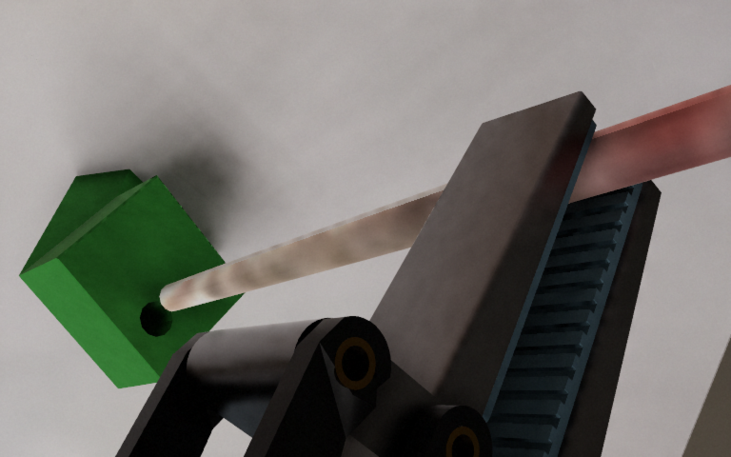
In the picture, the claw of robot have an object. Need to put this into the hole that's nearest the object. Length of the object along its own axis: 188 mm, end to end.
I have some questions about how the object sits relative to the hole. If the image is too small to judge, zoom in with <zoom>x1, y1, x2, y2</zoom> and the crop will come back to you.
<zoom>110, 260, 230, 380</zoom>
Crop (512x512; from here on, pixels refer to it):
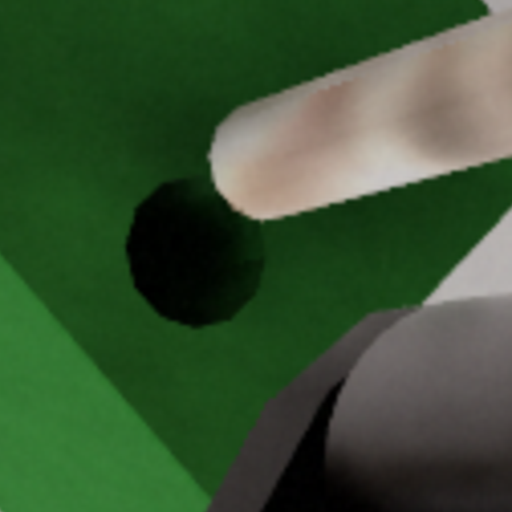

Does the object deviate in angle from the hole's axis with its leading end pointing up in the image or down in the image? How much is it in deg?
0 deg

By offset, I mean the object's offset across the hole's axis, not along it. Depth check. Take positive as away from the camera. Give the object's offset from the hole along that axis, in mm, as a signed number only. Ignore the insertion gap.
+3.9

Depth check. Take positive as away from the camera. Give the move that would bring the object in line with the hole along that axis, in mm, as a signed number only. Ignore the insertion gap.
-3.9

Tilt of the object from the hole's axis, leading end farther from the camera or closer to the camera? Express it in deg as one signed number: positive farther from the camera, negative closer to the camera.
-1

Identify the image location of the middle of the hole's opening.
(196, 251)

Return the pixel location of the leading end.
(262, 161)

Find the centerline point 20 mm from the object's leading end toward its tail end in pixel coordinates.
(411, 114)

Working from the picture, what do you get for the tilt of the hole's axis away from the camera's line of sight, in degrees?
29

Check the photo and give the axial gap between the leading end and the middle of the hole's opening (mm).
5.8

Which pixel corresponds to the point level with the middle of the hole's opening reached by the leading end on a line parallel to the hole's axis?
(224, 173)

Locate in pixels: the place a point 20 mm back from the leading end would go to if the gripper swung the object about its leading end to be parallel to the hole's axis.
(406, 117)

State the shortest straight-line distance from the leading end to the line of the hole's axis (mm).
6.3
